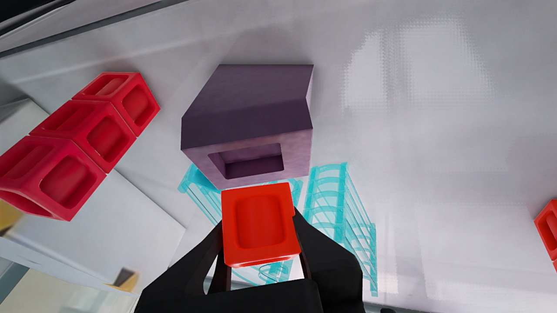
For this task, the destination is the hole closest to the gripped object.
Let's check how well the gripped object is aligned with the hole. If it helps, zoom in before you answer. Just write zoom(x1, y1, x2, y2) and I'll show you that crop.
zoom(150, 113, 350, 313)
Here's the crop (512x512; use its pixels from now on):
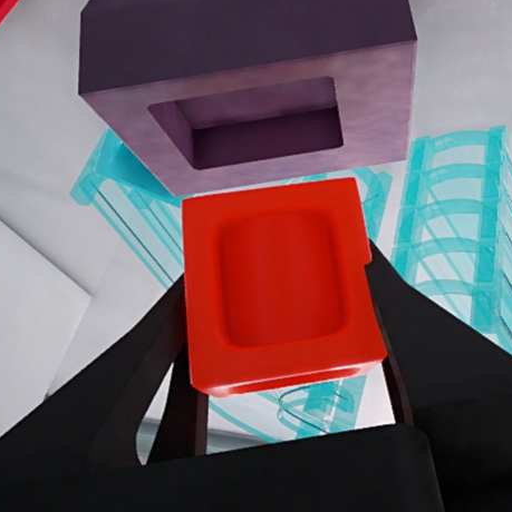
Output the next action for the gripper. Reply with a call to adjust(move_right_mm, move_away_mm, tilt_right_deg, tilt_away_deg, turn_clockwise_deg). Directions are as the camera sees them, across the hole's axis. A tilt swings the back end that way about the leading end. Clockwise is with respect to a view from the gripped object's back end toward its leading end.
adjust(-2.2, -2.4, -1, 0, -7)
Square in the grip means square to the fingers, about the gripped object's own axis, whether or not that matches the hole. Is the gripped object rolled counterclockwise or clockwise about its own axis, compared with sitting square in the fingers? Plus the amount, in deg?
Clockwise, 7°
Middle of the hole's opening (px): (255, 128)
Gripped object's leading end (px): (272, 211)
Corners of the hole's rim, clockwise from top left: (144, 105), (333, 74), (344, 147), (194, 171)
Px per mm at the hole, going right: 3.5
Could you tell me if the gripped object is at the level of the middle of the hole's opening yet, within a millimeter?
No
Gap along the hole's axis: 0.0247 m
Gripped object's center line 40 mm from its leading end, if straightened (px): (288, 363)
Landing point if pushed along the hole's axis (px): (263, 131)
